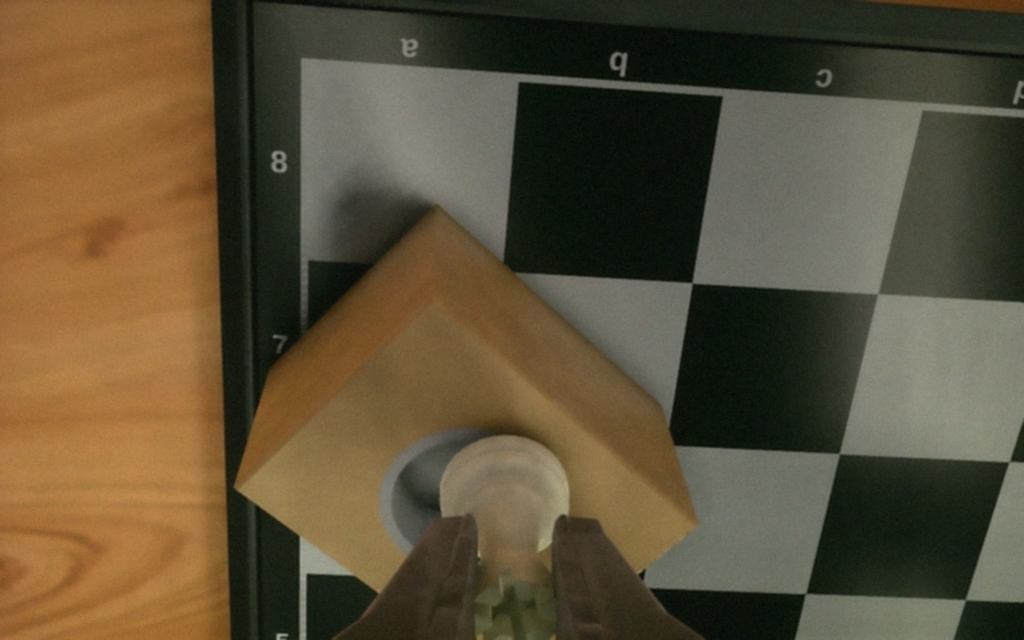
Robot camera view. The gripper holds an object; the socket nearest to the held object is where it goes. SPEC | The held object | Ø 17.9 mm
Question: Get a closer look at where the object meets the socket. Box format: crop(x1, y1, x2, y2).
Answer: crop(330, 220, 750, 640)
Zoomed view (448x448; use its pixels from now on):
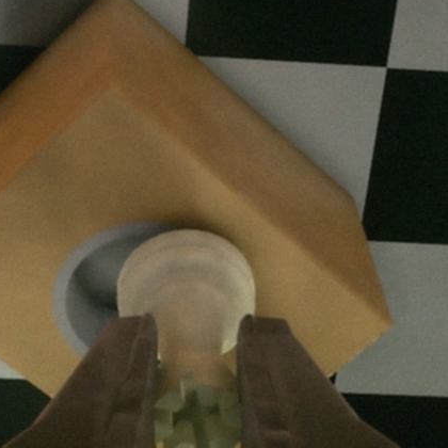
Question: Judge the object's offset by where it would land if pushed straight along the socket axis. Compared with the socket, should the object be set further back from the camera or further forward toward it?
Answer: Further back
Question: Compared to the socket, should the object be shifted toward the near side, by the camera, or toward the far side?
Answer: Toward the far side, 3.9 mm.
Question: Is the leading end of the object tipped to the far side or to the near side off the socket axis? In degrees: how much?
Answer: 0 degrees
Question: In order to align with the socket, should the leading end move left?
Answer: yes
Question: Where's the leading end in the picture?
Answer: (185, 286)
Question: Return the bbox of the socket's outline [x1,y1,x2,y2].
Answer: [65, 234, 224, 365]
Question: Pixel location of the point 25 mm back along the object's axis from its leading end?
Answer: (195, 410)
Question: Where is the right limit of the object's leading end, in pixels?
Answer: (253, 283)
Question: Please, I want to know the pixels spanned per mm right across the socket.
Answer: 7.4
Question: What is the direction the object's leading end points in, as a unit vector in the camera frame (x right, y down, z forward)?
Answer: [-0.05, -0.43, 0.90]
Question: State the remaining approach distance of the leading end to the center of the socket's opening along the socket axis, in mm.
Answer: 2.5 mm
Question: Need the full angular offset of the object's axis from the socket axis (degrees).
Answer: 0 degrees
